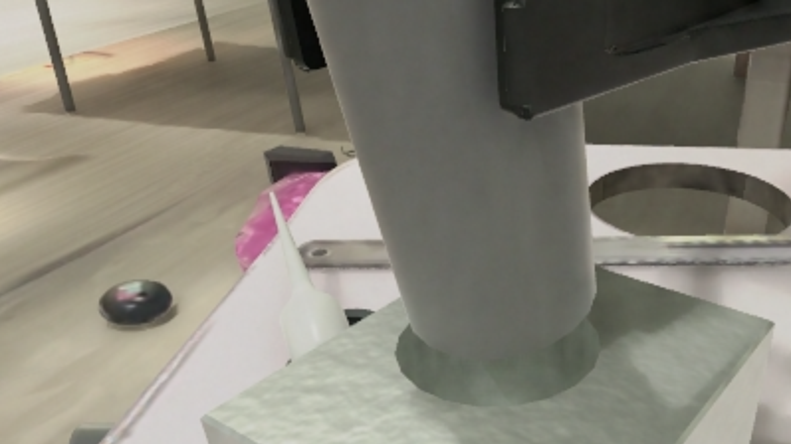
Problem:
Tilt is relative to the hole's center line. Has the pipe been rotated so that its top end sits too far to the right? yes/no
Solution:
no

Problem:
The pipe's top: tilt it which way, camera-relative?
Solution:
Away from the camera.

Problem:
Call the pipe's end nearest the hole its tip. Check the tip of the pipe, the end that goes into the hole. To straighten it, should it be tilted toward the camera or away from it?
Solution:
Toward the camera

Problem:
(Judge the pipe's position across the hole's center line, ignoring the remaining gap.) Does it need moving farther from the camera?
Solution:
No.

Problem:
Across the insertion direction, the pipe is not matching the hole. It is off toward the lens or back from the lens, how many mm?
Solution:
Back from the lens, 1.6 mm.

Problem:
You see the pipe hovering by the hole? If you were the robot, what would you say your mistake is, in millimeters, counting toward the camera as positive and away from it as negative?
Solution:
-1.6 mm
